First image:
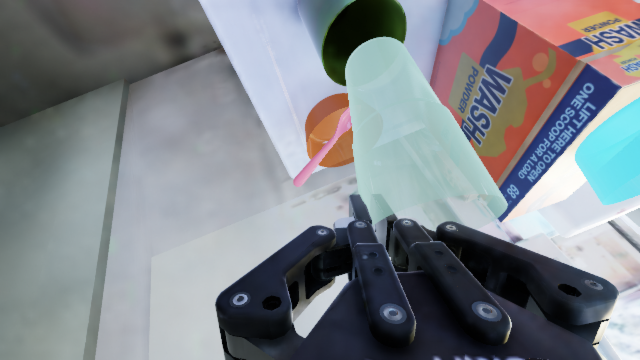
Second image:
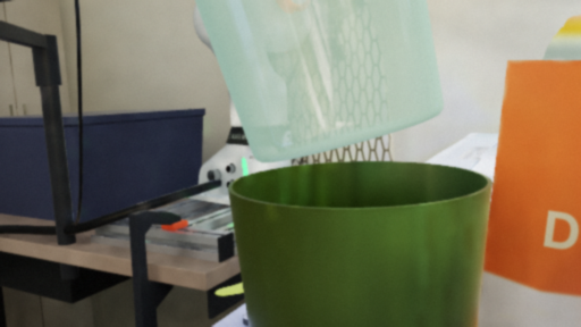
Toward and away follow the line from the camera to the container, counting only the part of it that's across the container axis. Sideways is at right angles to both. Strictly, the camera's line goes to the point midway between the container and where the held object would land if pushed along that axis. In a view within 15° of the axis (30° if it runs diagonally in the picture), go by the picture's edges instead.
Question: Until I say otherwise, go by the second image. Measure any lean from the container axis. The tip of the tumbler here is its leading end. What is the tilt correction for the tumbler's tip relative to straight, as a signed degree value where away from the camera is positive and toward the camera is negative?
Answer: +2°

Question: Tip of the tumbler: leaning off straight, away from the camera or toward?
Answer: Toward

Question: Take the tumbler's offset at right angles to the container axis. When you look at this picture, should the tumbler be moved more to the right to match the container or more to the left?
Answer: right

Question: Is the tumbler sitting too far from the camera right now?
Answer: No

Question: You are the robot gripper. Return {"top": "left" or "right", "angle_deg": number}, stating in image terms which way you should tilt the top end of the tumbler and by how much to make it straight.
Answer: {"top": "right", "angle_deg": 13}
